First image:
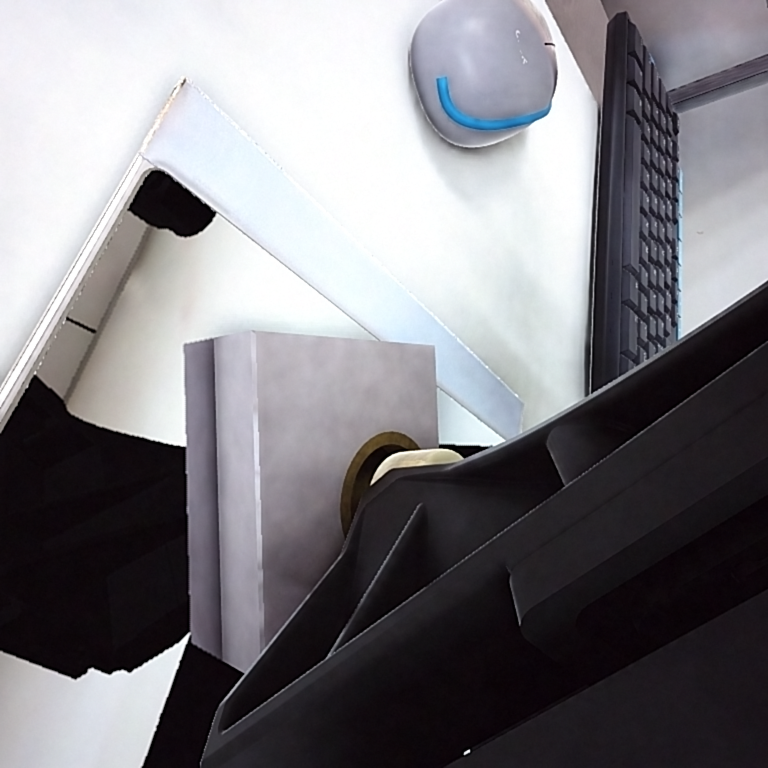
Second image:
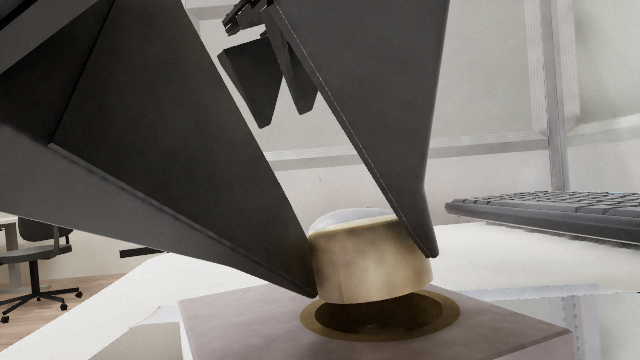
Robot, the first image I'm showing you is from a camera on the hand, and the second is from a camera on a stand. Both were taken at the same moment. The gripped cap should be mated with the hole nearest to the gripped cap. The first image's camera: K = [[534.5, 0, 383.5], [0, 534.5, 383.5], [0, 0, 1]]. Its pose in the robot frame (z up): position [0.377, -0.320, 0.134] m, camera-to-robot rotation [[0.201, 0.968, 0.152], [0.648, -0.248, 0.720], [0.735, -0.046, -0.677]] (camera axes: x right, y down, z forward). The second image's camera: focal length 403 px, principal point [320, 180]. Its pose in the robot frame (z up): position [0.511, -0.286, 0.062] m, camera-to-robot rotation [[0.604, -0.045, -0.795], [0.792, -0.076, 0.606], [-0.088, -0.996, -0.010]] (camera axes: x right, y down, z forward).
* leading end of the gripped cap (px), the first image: [405, 503]
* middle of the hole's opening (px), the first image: [390, 500]
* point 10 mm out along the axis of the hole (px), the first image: [416, 503]
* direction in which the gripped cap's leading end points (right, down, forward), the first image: [-0.68, 0.15, 0.71]
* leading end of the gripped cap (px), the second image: [375, 286]
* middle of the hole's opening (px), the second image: [377, 309]
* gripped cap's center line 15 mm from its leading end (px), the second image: [364, 229]
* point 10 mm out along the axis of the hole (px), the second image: [374, 271]
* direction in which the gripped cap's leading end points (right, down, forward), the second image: [0.18, 0.98, -0.06]
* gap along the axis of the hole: 6.2 mm
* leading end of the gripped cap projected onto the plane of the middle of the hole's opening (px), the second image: [377, 310]
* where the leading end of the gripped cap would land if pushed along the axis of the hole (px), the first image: [389, 501]
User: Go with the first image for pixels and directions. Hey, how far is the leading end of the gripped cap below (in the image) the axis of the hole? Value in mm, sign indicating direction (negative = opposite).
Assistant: +0.5
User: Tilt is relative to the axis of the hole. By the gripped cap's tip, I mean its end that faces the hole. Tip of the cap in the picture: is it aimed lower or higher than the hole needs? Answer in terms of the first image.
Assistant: lower
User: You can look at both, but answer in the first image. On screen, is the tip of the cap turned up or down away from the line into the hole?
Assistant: down
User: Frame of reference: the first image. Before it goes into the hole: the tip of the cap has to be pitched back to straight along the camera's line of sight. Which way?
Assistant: Toward the lens
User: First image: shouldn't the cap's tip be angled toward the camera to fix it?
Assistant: yes
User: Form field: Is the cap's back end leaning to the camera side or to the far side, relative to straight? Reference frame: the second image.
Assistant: The back end leans 3° to the far side.
